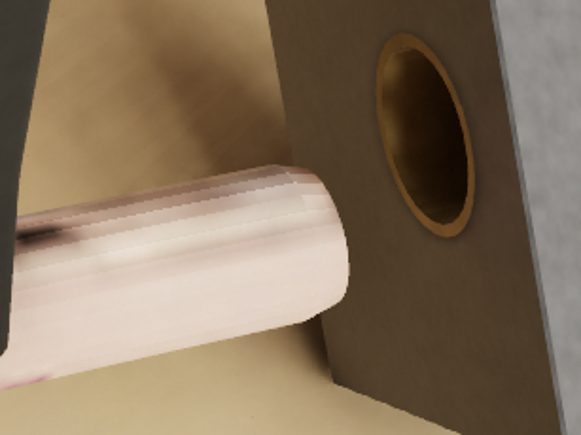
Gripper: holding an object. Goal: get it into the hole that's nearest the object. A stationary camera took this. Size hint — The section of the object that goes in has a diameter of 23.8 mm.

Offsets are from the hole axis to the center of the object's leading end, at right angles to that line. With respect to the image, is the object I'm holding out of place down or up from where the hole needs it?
down
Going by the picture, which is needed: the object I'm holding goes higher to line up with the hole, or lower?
higher
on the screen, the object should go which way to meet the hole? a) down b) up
b
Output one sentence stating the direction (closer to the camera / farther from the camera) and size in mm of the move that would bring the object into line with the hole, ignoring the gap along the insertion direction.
Move it 8.7 mm closer to the camera.
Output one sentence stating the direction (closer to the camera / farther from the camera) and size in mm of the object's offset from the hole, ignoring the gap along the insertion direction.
The object is 8.7 mm farther from the camera.
